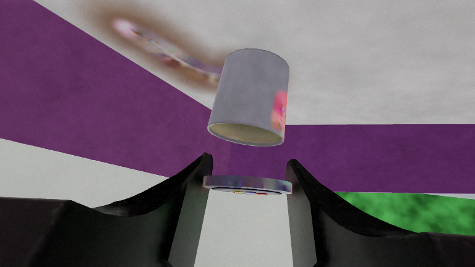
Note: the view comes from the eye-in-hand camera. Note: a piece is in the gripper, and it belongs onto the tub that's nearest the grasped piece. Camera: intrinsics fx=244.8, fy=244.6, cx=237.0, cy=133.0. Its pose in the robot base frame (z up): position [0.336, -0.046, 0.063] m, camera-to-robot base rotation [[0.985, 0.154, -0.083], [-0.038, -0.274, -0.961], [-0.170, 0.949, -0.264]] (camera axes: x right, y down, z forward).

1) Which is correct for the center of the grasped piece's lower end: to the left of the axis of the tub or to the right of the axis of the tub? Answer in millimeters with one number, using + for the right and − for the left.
5.1
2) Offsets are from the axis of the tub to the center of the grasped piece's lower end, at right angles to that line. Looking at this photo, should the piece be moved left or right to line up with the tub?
It should be moved left.
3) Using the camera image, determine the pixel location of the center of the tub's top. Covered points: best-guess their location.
(245, 136)
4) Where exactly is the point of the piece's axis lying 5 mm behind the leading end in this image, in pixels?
(246, 190)
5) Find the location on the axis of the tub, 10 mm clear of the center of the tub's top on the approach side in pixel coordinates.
(242, 153)
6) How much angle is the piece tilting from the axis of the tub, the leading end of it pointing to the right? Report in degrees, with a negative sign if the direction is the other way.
-6
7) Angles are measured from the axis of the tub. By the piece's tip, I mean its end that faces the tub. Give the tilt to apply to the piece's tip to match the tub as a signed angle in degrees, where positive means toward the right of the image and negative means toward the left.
+6°
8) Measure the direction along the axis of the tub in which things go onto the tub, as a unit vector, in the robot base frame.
[0.00, 0.00, -1.00]
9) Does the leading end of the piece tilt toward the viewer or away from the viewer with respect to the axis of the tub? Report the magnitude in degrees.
Away, 1°
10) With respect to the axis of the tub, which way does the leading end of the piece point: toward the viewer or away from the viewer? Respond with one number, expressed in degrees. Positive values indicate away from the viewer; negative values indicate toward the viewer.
1
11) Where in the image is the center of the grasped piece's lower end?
(247, 181)
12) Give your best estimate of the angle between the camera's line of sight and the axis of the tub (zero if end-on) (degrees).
75°
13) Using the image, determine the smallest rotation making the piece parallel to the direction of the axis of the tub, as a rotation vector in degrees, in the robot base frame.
[0, -6, 0]
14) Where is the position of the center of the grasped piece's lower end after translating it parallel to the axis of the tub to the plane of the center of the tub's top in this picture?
(254, 137)
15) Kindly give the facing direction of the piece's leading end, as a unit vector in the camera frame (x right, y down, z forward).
[0.07, -0.96, 0.28]
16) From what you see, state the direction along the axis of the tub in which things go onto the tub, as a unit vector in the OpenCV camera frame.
[0.17, -0.95, 0.26]
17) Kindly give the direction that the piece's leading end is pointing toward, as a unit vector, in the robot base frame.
[-0.10, -0.01, -1.00]
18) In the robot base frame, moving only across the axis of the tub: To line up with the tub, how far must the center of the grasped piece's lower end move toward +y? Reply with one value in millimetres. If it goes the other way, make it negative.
0.1
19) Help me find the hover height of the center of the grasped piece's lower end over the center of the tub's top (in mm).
24.8 mm
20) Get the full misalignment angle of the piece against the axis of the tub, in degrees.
6°
